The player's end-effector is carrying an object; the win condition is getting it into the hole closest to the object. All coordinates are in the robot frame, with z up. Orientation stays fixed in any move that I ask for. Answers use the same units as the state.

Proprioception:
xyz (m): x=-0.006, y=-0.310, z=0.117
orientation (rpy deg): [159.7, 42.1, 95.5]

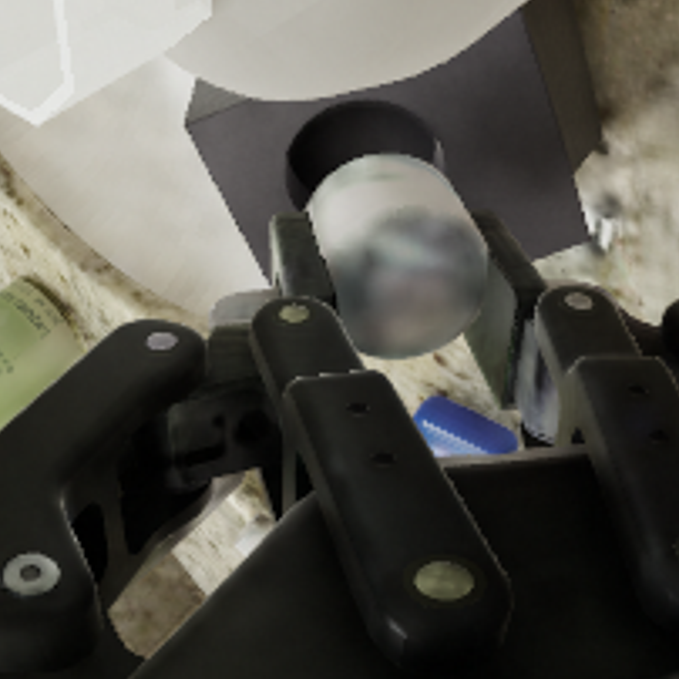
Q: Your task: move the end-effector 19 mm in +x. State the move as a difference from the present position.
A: x=0.019, y=0.000, z=0.000
